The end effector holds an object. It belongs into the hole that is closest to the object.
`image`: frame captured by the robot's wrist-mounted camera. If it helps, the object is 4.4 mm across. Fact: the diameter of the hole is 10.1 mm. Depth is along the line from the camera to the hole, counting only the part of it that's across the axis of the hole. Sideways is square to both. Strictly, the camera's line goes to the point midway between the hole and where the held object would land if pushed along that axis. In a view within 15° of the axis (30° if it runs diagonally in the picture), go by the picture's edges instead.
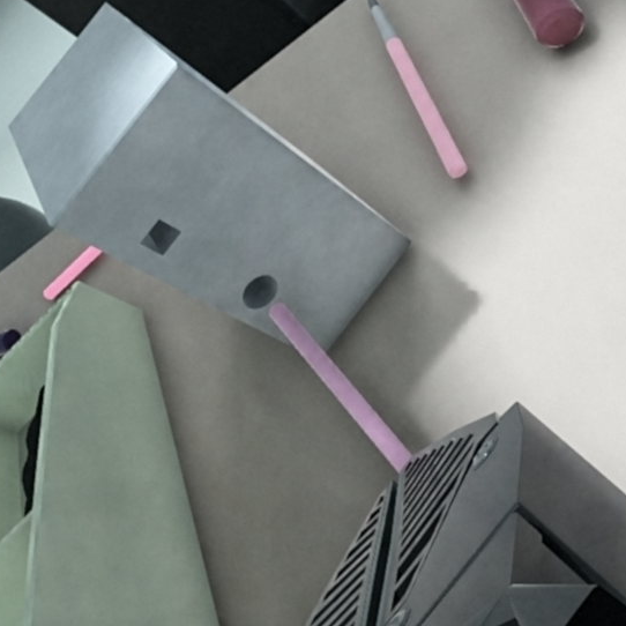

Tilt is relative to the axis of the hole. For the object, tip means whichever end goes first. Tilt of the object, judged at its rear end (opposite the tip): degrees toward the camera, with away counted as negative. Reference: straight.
-17°

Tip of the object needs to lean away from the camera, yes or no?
Yes

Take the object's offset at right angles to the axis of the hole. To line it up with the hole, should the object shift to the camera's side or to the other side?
the camera's side

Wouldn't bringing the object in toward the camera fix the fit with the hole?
Yes
